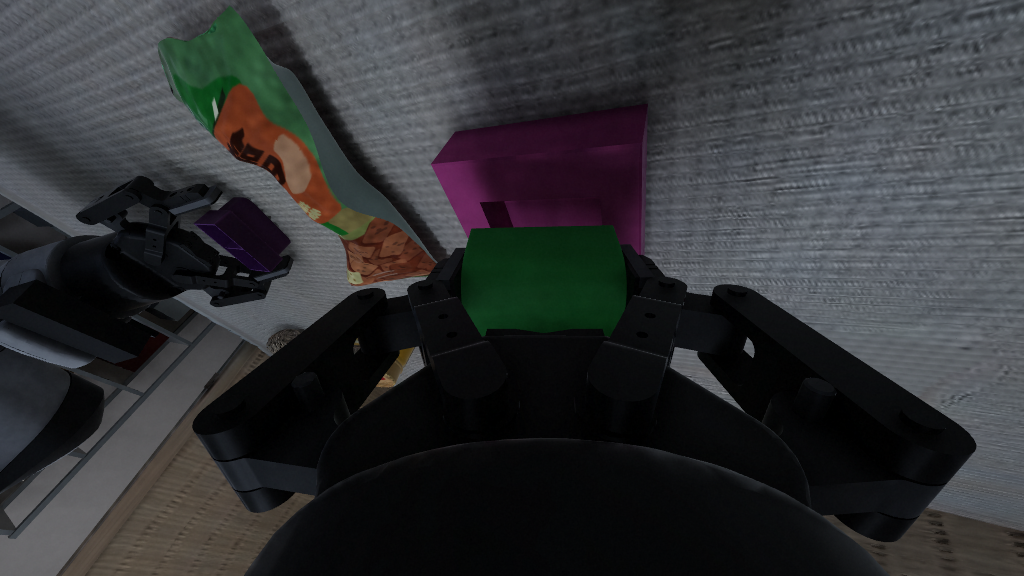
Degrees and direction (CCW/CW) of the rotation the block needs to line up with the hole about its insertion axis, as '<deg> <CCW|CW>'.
11 CCW

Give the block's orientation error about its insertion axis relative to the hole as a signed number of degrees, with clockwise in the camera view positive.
11°

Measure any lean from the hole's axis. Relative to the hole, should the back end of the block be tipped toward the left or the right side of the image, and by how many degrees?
Toward the left side, 12 degrees

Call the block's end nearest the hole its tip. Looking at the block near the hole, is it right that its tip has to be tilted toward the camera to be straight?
Yes

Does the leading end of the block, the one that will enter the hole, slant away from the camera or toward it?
away

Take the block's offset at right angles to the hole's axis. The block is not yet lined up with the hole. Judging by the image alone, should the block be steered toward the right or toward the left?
Toward the left

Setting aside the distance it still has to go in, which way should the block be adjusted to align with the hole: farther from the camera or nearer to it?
Farther

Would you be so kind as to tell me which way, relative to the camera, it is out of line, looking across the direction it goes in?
Toward the camera

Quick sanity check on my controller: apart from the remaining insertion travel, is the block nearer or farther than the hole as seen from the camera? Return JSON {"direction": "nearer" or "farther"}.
{"direction": "nearer"}
